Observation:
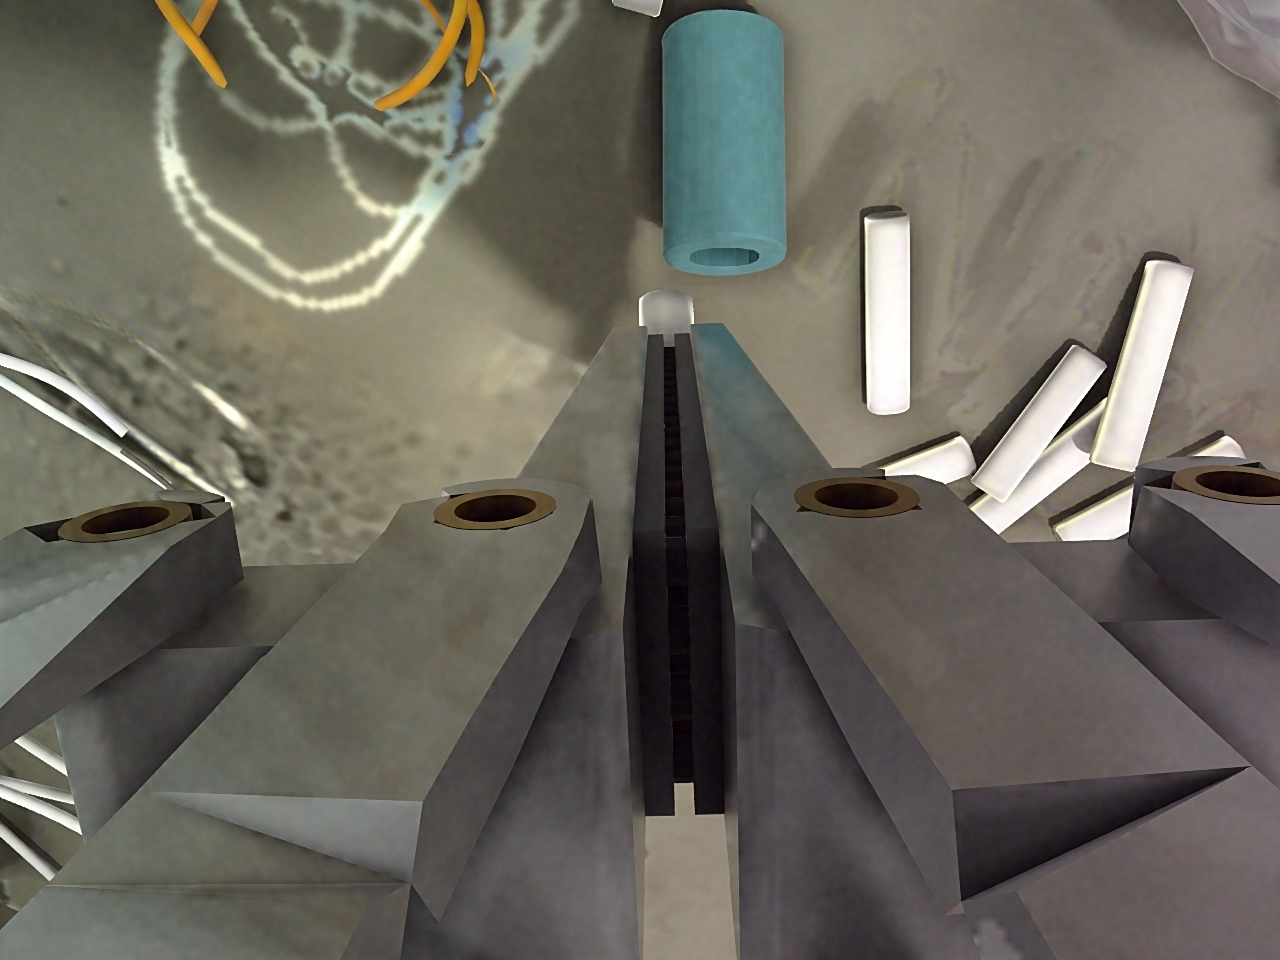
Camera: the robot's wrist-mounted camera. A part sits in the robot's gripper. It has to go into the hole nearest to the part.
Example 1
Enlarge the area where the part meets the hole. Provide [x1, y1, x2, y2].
[480, 100, 830, 450]
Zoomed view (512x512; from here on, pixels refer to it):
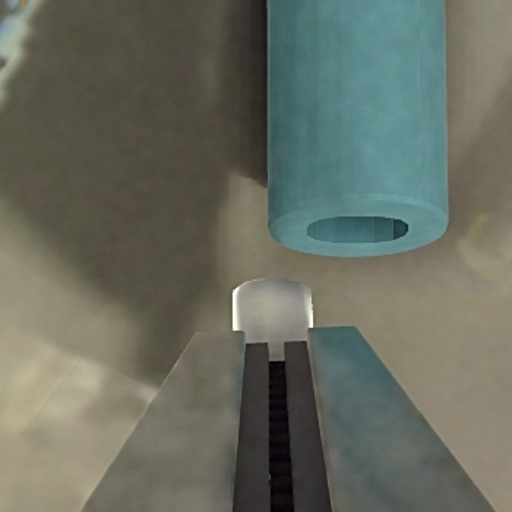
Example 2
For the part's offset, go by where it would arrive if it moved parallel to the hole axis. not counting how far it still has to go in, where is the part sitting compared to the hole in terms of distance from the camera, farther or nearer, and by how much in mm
nearer, 4.5 mm
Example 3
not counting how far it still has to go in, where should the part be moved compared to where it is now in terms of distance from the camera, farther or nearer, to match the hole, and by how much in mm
farther, 4.5 mm
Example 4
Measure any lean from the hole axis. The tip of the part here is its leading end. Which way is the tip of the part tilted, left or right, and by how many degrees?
Left, 2 degrees
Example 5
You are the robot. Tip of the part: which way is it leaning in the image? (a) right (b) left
b
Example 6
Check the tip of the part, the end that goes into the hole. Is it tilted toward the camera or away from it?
Away from it
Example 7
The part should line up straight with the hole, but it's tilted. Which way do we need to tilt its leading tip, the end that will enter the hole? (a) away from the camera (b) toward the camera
b
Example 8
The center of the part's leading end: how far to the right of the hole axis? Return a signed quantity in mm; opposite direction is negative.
-8.7
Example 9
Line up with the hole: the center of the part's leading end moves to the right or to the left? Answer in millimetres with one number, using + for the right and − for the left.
8.7
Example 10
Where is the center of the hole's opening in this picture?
[357, 230]
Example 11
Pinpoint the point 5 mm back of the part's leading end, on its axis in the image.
[273, 336]
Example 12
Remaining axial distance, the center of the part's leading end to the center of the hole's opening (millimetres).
7.6 mm
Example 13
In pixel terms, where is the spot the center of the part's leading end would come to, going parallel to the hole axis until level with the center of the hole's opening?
[271, 217]
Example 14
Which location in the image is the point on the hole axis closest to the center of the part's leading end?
[358, 302]
